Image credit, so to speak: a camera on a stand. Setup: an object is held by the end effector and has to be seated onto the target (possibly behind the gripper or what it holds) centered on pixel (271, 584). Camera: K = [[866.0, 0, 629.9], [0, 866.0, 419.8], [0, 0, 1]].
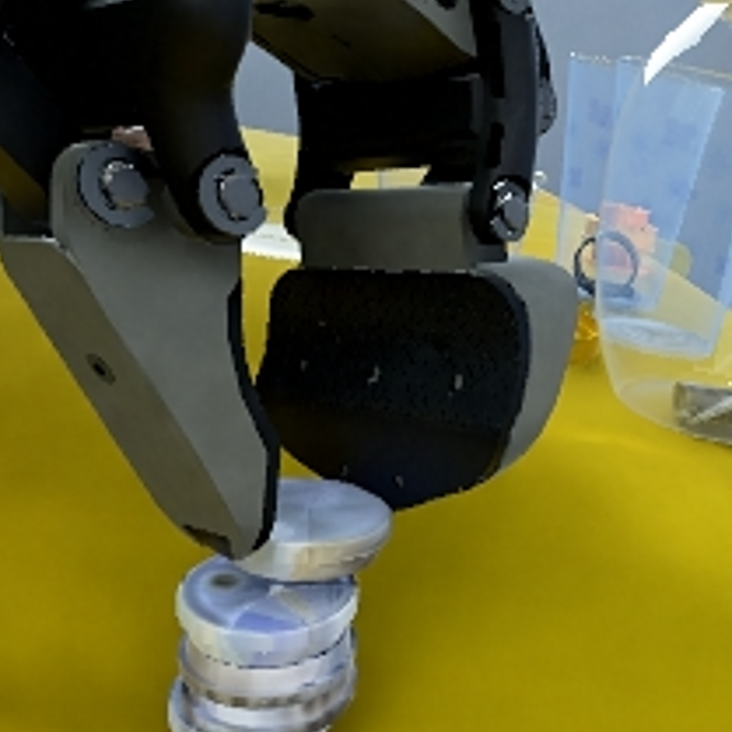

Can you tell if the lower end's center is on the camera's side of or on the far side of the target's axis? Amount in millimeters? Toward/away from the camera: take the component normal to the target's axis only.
far side, 3 mm
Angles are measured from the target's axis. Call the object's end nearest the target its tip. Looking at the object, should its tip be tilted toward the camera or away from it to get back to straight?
away
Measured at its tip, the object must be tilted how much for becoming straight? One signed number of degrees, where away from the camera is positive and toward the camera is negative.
+3°
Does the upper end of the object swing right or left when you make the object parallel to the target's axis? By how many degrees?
0°
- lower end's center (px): (303, 546)
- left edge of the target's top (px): (177, 583)
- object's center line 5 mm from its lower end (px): (306, 516)
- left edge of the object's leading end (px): (221, 544)
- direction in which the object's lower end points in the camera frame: [-0.18, 0.94, 0.28]
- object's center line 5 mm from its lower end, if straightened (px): (306, 517)
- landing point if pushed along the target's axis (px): (301, 573)
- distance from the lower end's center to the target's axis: 5 mm
